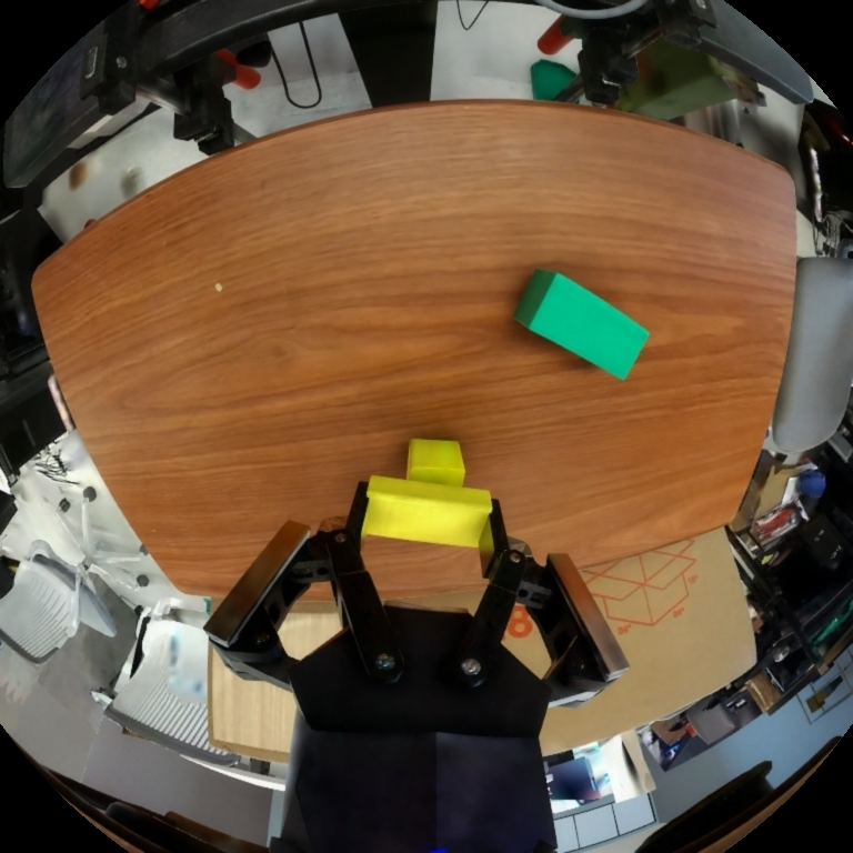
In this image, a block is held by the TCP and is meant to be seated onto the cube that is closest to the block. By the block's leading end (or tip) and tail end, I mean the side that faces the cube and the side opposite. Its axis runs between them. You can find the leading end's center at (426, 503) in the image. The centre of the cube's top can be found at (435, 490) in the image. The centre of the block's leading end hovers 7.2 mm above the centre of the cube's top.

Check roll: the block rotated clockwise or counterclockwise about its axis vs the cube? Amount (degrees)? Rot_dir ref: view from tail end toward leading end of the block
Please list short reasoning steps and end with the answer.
Across its leading end, its midline runs from (369, 495) to (483, 510)
Matched to the cube, that would run from (369, 498) to (483, 507)
So it's rolled about 4° clockwise
Final answer: Clockwise, 4°

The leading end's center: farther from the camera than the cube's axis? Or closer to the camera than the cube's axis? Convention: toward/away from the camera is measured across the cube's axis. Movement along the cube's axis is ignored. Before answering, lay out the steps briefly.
Leading end at (426, 503), cube at (435, 490)
Gap along the axis ≈ 7.2 mm
Pushed straight on, it lands at (426, 494)
Its miss has a component of 3.3 px farther from the camera
Scale that way ≈ 1.45 px/mm
Offset = 3.3 / 1.45 = 2.3 mm
Final answer: Farther

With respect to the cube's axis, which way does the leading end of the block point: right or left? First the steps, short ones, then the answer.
Leading end at (426, 503)
10 mm back along its center line: (426, 516)
If it were straight, that would be at (427, 516)
The difference has a component of 1.3 px left
At about 2.0 px/mm, that's 1.3 / 2.0 = 0.6 mm
Its tail end leans asin(0.6 / 10) = 3° that way, so its leading end points right
Final answer: Right

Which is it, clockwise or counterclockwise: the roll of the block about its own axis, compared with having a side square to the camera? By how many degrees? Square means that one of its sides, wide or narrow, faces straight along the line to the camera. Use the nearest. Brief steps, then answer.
Across its leading end, its midline runs from (369, 495) to (483, 510)
Square to the camera, that would run from (369, 500) to (484, 505)
So it's rolled about 7° clockwise
Final answer: Clockwise, 7°

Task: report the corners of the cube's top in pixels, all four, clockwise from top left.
(409, 467), (466, 469), (458, 512), (406, 510)

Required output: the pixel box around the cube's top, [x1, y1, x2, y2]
[406, 467, 466, 512]

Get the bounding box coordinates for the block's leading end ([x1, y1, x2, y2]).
[368, 473, 489, 529]

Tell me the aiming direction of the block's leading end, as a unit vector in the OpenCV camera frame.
[0.03, -0.48, 0.88]

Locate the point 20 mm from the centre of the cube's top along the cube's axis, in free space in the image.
(437, 515)

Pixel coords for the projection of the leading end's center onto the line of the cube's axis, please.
(435, 499)
